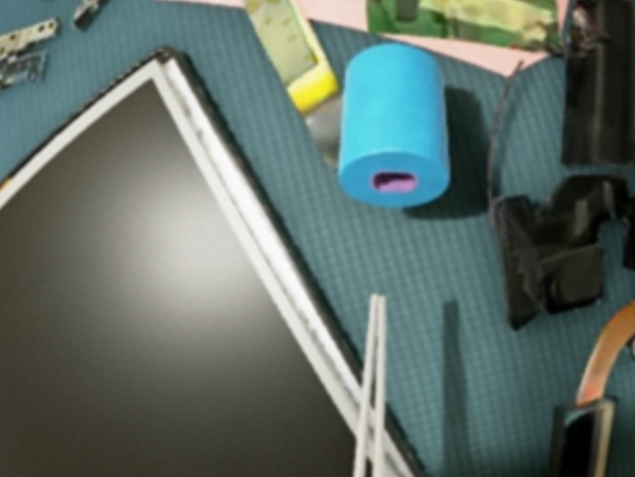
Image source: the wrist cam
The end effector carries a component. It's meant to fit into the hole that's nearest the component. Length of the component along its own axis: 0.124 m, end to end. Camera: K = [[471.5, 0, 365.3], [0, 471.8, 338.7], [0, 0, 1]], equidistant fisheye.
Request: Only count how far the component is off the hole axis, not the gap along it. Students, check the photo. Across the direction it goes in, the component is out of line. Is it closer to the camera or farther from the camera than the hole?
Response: Farther

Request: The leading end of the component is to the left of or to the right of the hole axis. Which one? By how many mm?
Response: 3 mm left

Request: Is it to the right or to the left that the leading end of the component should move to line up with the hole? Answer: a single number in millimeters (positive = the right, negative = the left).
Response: 3

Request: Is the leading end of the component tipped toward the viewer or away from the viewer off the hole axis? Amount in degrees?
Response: 7 degrees toward

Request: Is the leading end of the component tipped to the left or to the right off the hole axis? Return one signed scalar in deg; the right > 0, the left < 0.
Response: 2
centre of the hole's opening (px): [394, 181]
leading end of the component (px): [378, 295]
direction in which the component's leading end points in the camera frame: [0.05, -1.00, 0.08]
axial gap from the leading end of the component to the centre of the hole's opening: 30 mm
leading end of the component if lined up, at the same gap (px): [393, 291]
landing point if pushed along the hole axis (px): [380, 188]
